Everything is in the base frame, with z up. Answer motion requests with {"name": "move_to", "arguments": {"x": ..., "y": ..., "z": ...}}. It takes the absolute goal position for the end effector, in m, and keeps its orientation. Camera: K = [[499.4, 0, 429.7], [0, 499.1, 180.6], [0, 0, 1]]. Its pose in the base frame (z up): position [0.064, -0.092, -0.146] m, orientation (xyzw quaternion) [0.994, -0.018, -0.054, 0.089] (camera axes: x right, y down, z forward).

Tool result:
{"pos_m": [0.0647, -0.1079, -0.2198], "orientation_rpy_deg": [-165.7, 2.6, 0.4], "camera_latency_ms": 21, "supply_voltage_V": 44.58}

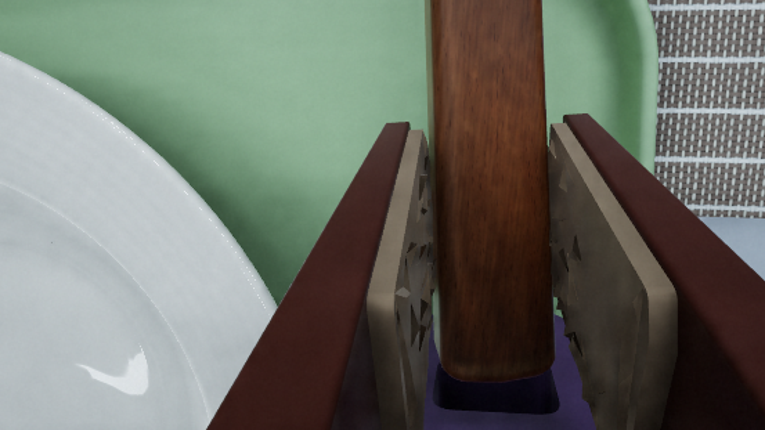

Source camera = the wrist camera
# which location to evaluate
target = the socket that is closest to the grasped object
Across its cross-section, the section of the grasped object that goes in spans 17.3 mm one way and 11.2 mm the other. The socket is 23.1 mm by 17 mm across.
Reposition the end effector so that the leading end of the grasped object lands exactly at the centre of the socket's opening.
{"name": "move_to", "arguments": {"x": 0.0648, "y": -0.1201, "z": -0.2355}}

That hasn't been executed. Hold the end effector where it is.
{"name": "move_to", "arguments": {"x": 0.0647, "y": -0.1079, "z": -0.2198}}

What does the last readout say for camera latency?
21 ms
